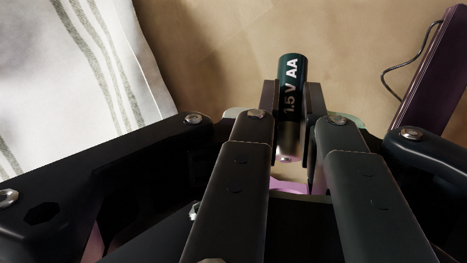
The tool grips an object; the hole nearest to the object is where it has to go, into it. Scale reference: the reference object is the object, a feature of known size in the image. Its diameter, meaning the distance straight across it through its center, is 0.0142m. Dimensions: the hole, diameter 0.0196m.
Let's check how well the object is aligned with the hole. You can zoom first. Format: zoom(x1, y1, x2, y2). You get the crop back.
zoom(150, 30, 380, 260)
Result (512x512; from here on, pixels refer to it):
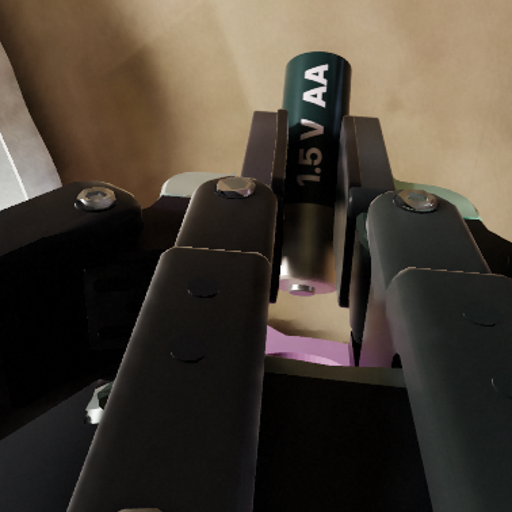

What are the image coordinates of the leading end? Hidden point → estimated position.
x=301, y=293

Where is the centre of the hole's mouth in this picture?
x=298, y=367

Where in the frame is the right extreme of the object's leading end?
x=336, y=297

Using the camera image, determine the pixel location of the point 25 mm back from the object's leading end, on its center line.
x=310, y=174

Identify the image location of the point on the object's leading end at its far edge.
x=300, y=300

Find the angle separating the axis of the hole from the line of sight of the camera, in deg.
72°

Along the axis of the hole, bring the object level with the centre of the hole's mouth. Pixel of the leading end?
x=295, y=375

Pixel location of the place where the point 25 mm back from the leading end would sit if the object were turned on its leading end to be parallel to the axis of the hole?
x=309, y=165

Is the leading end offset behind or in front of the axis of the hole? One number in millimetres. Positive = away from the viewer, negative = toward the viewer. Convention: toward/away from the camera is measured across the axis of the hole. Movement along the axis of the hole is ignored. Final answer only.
-5.1

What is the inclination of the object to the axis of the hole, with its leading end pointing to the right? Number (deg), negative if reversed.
0

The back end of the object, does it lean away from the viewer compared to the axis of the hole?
yes
